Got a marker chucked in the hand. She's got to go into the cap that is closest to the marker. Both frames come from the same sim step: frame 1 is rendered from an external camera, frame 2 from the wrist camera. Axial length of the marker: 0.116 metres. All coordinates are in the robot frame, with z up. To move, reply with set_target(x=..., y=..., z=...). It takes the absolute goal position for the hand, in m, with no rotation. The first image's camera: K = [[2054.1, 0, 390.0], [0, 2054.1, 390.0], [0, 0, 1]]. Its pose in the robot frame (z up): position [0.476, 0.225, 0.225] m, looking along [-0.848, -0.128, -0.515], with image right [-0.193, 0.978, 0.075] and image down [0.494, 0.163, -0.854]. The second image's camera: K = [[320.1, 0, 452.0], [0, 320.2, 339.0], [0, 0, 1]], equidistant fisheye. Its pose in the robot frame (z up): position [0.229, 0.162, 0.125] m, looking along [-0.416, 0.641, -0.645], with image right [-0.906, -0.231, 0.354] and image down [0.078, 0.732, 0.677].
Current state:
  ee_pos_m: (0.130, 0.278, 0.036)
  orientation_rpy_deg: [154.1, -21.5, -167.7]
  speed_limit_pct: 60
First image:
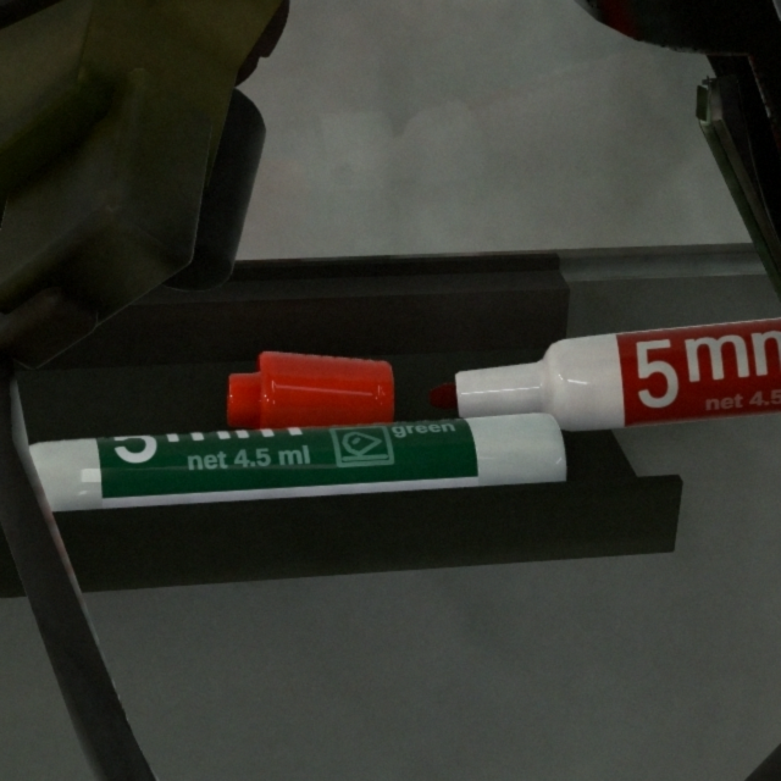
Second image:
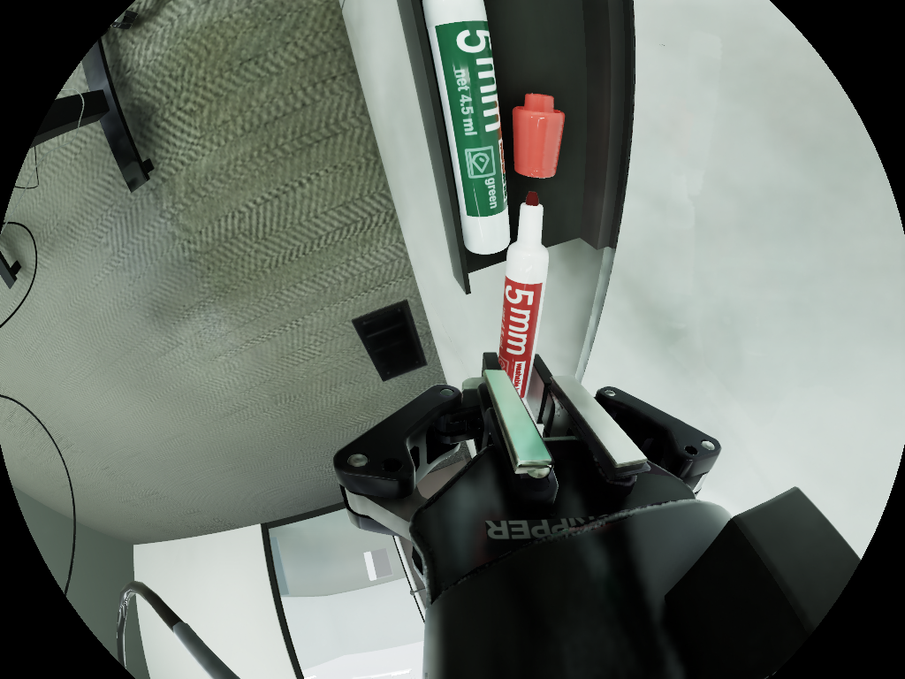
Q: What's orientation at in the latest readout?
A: [154.1, -21.5, -167.7]

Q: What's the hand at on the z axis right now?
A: 0.036 m
